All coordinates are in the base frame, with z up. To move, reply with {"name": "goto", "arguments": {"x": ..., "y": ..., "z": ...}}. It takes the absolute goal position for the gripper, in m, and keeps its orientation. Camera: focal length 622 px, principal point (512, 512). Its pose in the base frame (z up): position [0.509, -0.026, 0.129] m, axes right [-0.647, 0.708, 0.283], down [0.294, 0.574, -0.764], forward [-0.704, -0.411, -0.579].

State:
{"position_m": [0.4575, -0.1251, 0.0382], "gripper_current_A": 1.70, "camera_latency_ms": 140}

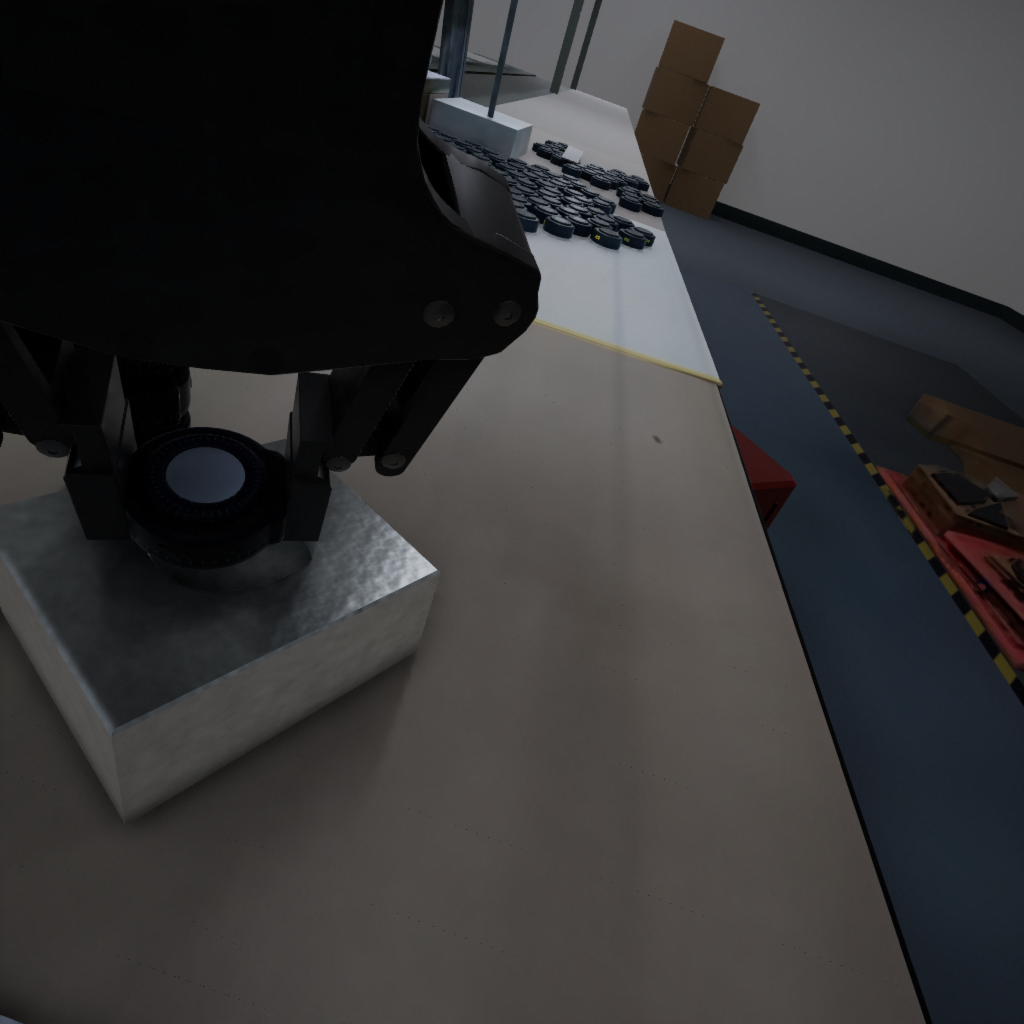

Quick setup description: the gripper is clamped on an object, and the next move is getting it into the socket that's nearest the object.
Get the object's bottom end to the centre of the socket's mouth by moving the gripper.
{"name": "goto", "arguments": {"x": 0.4543, "y": -0.1217, "z": 0.0318}}
